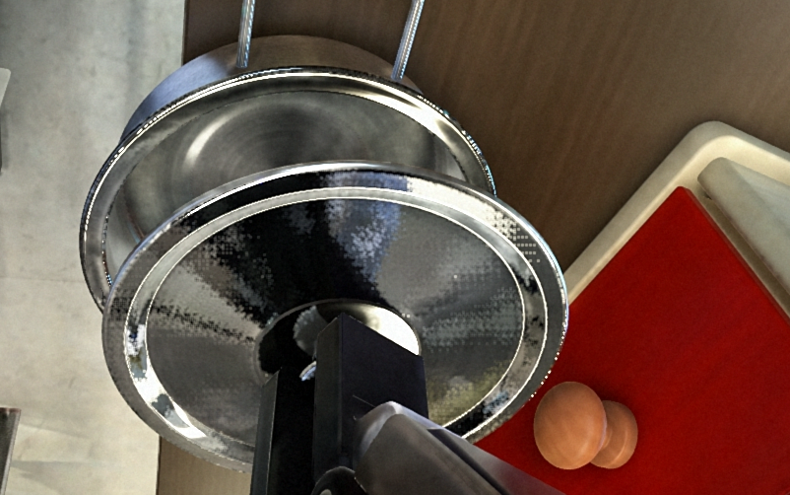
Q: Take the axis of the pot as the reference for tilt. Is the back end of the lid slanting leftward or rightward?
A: It slants leftward.
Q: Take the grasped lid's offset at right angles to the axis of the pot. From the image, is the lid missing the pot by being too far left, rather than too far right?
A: No
